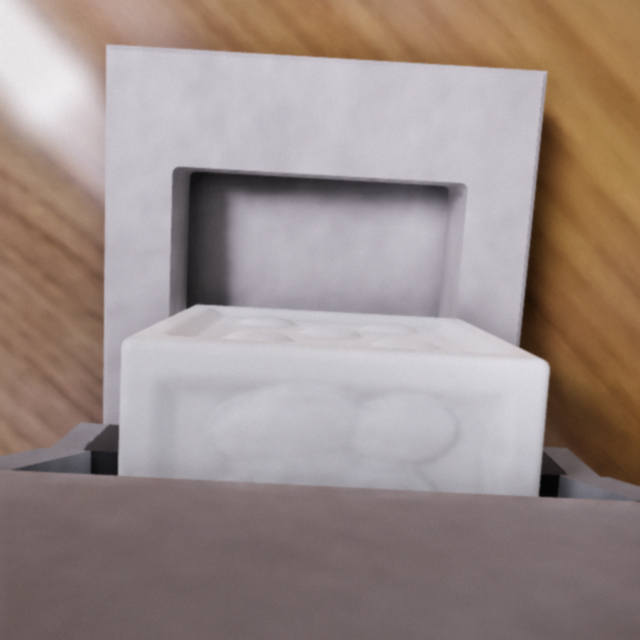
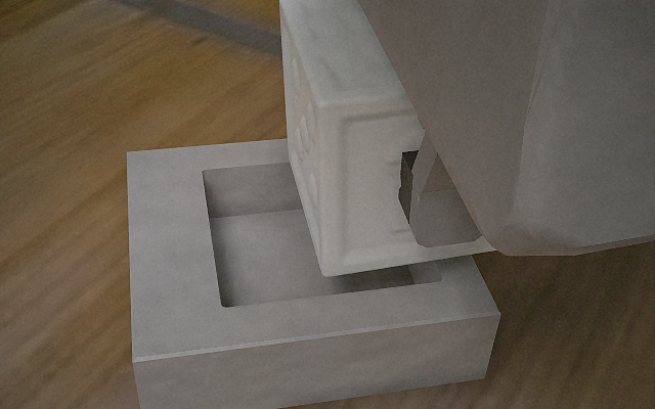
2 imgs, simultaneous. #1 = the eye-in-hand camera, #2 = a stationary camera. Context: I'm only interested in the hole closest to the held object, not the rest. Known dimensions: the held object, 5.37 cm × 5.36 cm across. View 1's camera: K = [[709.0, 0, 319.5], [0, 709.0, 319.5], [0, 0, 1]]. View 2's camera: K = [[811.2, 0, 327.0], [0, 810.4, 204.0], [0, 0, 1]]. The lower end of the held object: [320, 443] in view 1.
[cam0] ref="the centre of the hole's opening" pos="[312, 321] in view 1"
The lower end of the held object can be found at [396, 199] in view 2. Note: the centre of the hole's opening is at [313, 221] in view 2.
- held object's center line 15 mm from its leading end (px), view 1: [321, 466]
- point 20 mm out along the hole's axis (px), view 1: [312, 339]
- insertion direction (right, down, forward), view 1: [-0.01, -0.16, 0.99]
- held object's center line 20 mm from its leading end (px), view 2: [399, 142]
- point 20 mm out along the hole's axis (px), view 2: [316, 163]
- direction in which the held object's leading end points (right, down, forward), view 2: [0.02, 0.77, 0.64]
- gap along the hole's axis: 2 mm
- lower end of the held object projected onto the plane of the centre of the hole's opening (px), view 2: [395, 206]
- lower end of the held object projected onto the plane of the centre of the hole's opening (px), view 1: [320, 439]
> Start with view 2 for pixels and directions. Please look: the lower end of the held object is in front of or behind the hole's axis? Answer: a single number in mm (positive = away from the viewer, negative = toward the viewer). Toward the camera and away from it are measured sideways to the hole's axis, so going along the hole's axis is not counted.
10
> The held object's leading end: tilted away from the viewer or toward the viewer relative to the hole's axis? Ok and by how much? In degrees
1 degree away
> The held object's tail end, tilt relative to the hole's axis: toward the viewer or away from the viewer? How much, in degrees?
1 degree toward
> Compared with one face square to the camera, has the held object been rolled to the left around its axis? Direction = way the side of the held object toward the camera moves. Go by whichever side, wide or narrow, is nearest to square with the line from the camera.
no
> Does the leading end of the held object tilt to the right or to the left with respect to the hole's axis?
right
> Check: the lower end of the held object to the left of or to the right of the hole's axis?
right
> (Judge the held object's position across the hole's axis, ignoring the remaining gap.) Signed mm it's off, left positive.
-23 mm
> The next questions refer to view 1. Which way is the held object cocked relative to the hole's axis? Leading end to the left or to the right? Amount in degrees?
0 degrees
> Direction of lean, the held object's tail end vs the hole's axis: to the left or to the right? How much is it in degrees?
0 degrees
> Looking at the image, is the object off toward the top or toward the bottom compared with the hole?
It's off toward the bottom of the image.
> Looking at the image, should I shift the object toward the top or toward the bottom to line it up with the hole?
Shift it toward the top of the image.
